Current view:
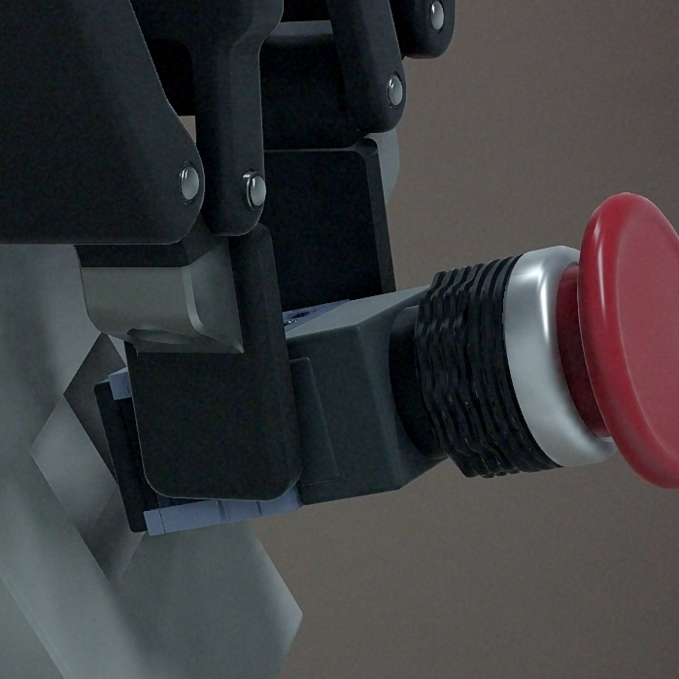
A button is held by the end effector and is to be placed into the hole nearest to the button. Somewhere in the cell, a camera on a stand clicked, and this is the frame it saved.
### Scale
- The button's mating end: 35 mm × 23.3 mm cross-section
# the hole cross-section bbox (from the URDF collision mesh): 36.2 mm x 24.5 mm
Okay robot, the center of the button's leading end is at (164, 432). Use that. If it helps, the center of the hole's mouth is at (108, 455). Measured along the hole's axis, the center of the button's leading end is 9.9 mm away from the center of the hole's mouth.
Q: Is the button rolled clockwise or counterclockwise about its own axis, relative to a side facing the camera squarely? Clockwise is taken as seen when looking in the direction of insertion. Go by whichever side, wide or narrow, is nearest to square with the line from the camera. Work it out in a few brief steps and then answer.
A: Across its leading end, its midline runs from (146, 359) to (183, 504)
Square to the camera, that would run from (151, 358) to (178, 506)
So it's rolled about 8° counterclockwise
Answer: counterclockwise
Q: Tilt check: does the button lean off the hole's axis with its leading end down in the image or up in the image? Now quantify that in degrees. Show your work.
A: Leading end at (164, 432)
50 mm back along its center line: (481, 373)
If it were straight, that would be at (469, 319)
The difference has a component of 54.2 px down in the image
At about 7.35 px/mm, that's 54.2 / 7.35 = 7.4 mm
Its back end leans asin(7.4 / 50) = 9° that way, so its leading end points up in the image
Answer: up, 9°
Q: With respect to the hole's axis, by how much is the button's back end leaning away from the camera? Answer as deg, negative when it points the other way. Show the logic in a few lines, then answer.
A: If it were straight, the button would be seen about 62° from end-on
It's seen about 61° from end-on
Its back end leans 62 - 61 = 1° closer to the camera, so its leading end points farther from the camera
Answer: -1
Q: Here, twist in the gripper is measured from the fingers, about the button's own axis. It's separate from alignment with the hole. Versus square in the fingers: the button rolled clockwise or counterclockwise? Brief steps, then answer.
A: Across its leading end, its midline runs from (146, 359) to (183, 504)
Square in the fingers, that would run from (141, 362) to (187, 501)
So it's rolled about 7° clockwise
Answer: clockwise
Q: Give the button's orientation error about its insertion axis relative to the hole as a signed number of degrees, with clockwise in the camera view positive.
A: 18°
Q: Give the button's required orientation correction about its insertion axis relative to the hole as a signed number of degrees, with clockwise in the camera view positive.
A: -18°
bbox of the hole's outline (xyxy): [28, 327, 182, 590]
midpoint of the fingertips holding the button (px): (280, 444)
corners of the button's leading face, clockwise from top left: (89, 385), (198, 335), (234, 475), (128, 535)
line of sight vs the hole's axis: 61°
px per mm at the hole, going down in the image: 6.9
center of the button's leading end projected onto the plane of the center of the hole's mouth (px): (108, 453)
